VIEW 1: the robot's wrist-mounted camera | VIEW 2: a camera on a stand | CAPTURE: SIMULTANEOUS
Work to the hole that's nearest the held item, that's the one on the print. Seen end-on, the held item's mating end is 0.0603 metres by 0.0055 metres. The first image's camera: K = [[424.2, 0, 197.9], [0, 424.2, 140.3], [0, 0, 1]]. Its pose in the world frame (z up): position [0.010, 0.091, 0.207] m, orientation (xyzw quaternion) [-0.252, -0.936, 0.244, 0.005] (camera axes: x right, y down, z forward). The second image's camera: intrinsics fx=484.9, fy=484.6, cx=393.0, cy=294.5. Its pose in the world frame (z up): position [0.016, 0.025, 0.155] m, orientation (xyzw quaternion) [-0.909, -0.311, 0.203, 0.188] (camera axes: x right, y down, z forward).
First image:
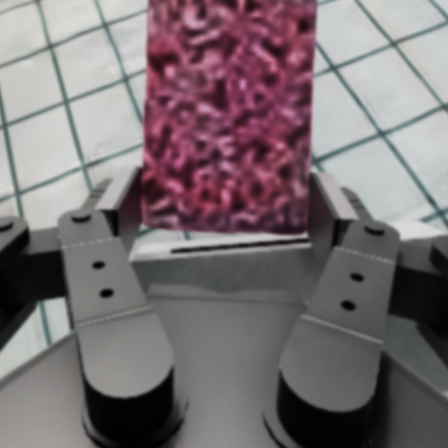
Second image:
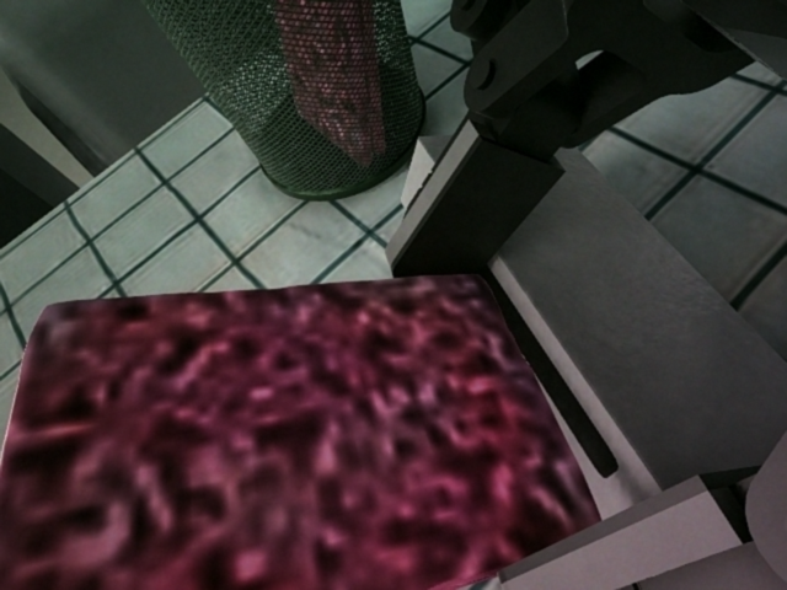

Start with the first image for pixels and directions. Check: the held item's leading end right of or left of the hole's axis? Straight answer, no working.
Left

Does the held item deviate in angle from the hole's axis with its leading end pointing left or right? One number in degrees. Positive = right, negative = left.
-7

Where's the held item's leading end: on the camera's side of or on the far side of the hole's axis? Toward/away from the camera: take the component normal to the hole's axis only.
Camera's side

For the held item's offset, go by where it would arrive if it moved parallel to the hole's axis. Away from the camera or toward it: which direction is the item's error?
Toward the camera.

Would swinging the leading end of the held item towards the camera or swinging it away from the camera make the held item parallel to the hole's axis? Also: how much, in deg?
Away, 1 deg

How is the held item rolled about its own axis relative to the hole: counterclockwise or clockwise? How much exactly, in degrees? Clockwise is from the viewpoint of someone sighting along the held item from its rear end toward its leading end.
Counterclockwise, 1 deg

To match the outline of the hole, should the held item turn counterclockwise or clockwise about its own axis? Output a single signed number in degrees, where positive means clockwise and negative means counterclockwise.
1

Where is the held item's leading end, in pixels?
(223, 232)

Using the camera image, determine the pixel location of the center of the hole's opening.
(253, 244)

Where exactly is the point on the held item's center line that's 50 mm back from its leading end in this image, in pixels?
(228, 94)

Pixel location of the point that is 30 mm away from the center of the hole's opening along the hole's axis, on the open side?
(245, 162)

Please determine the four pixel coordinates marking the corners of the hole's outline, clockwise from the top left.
(171, 248), (337, 235), (342, 240), (168, 254)

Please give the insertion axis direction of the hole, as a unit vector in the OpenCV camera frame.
[0.10, 0.99, 0.02]

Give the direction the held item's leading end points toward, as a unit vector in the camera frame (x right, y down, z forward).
[-0.03, 1.00, 0.00]

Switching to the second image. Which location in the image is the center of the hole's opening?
(526, 342)

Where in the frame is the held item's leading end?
(534, 383)

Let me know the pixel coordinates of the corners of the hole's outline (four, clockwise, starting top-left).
(467, 235), (622, 468), (602, 481), (459, 254)

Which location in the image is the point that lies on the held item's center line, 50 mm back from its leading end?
(284, 424)

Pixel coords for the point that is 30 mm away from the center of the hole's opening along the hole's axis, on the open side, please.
(406, 373)

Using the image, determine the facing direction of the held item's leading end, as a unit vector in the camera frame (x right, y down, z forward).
[0.95, -0.09, 0.31]

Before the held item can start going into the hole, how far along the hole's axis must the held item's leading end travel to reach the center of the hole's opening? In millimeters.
6 mm

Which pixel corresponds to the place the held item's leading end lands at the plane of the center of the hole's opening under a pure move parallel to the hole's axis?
(556, 376)

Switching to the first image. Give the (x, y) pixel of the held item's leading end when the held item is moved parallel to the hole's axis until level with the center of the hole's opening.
(225, 248)
